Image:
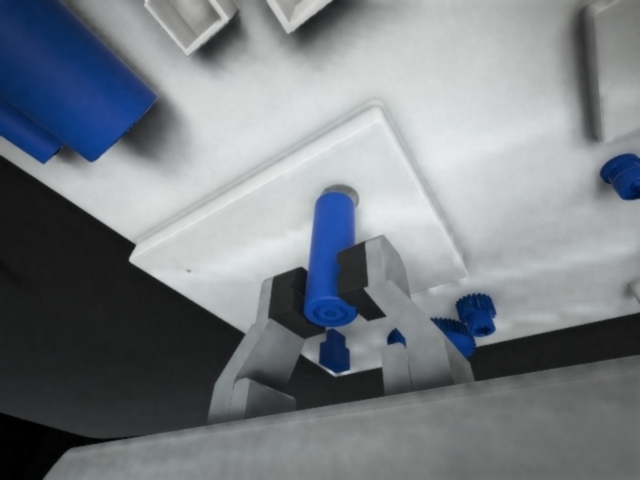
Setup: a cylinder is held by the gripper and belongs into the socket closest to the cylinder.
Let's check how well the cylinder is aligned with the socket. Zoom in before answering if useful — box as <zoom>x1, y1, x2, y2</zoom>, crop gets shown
<zoom>240, 140, 440, 340</zoom>
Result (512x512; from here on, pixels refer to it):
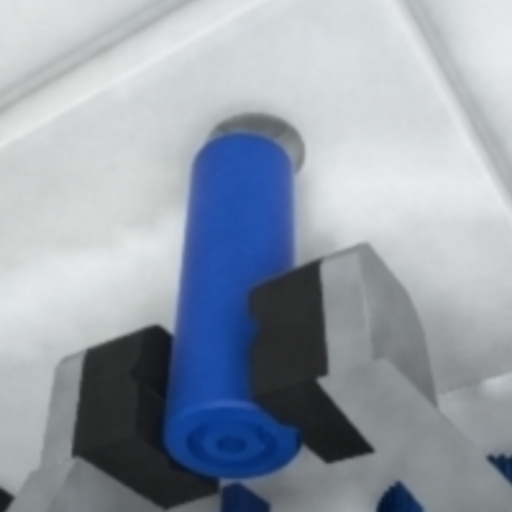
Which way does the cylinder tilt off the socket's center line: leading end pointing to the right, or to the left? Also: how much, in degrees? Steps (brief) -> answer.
Leading end at [242, 173]
30 mm back along its center line: [236, 319]
If it were straight, that would be at [239, 323]
The difference has a component of 2.9 px to the left
At about 7.59 px/mm, that's 2.9 / 7.59 = 0.4 mm
Its rear end leans asin(0.4 / 30) = 1° that way, so its leading end points to the right
Answer: Right, 1 deg
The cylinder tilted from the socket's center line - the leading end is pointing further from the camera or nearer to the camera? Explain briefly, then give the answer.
Leading end at [242, 173]
30 mm back along its center line: [236, 319]
If it were straight, that would be at [239, 323]
The difference has a component of 3.9 px nearer to the camera
At about 4.79 px/mm, that's 3.9 / 4.79 = 0.8 mm
Its rear end leans asin(0.8 / 30) = 2° that way, so its leading end points further from the camera
Answer: Further
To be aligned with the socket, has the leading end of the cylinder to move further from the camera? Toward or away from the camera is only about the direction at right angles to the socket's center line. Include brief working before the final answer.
Leading end at [242, 173], socket at [254, 154]
Gap along the axis ≈ 9.3 mm
Pushed straight in, it lands at [243, 135]
Its miss has a component of 19.3 px nearer to the camera
Scale that way ≈ 4.73 px/mm
Offset = 19.3 / 4.73 = 4.1 mm
Answer: Yes
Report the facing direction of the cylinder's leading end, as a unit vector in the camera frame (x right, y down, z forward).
[0.06, -0.71, 0.70]
